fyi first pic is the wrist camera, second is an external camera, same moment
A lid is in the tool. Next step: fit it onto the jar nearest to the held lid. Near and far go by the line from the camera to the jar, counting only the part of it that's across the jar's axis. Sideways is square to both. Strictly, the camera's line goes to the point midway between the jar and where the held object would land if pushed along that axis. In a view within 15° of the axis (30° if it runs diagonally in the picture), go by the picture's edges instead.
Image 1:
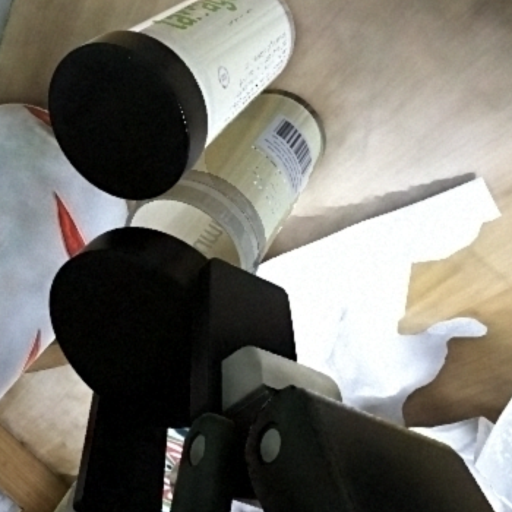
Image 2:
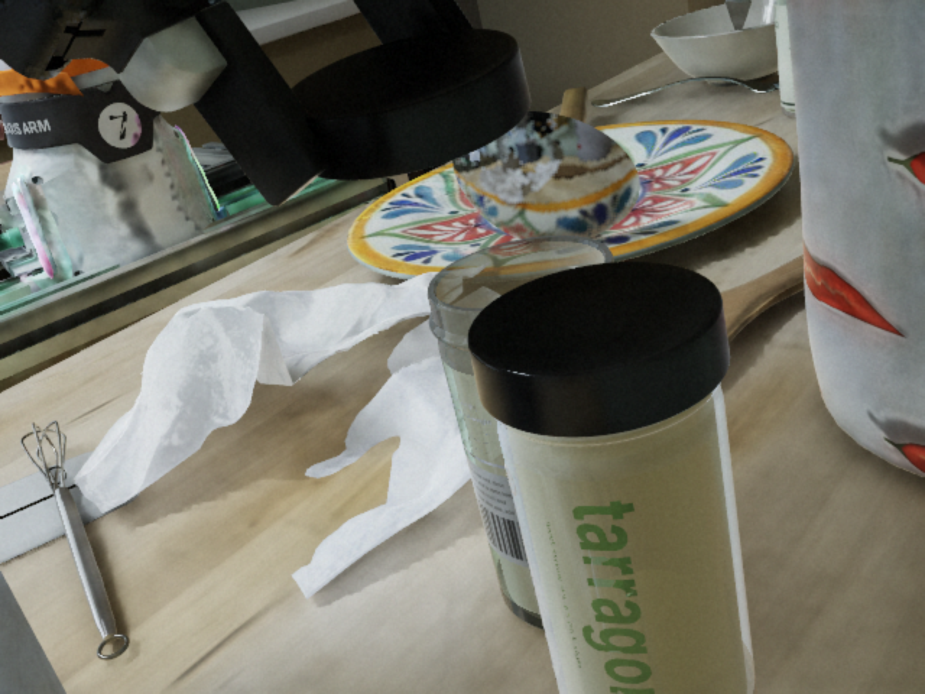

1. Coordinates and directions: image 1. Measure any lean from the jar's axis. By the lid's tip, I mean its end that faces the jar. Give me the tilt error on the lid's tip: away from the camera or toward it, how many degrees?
Away from the camera, 7°
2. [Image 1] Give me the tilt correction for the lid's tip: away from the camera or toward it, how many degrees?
Toward the camera, 7°
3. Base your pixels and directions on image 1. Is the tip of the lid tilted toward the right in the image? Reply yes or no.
yes
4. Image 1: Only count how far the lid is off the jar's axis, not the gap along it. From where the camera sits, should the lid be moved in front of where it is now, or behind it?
behind
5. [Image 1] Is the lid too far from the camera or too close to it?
Too close to the camera, by 19.8 mm.
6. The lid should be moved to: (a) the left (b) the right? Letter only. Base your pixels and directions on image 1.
a
